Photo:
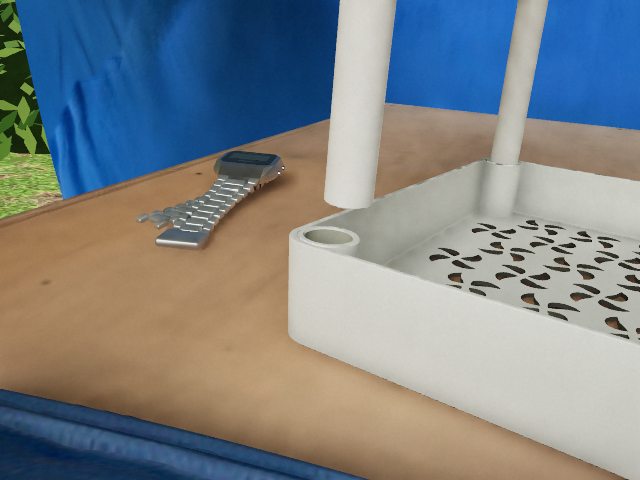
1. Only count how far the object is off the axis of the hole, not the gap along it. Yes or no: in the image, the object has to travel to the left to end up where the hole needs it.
Yes

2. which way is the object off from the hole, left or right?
right

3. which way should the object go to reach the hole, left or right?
left

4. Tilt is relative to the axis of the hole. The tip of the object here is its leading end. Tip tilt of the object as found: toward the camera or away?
As found, the tip is tilted 4° away from the camera.

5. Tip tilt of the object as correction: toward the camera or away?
As correction, the tip should be tilted 4° toward the camera.

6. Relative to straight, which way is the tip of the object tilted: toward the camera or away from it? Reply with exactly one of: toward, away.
away
